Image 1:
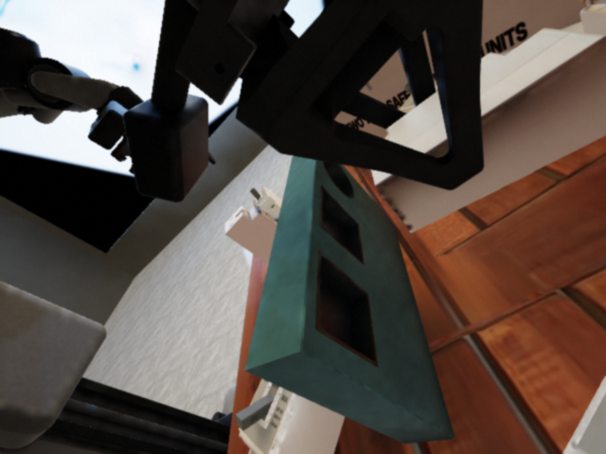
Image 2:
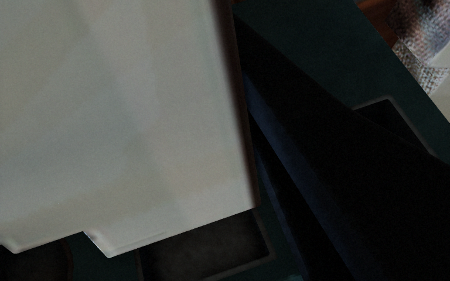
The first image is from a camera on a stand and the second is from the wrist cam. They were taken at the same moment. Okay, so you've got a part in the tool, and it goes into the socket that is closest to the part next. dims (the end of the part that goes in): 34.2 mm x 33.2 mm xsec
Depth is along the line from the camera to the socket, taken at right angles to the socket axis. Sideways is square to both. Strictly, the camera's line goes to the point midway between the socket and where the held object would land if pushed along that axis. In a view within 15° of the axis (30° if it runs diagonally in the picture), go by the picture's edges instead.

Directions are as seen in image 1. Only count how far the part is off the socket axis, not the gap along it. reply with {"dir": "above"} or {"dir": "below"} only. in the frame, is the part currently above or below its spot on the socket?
{"dir": "above"}
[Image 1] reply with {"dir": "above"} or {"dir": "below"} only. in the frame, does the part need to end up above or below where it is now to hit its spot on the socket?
{"dir": "below"}
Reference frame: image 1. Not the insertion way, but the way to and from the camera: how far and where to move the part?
1.1 mm farther from the camera
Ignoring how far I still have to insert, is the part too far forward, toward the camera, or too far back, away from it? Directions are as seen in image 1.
It's too far forward.
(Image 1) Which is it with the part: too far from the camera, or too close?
Too close to the camera, 1.1 mm.
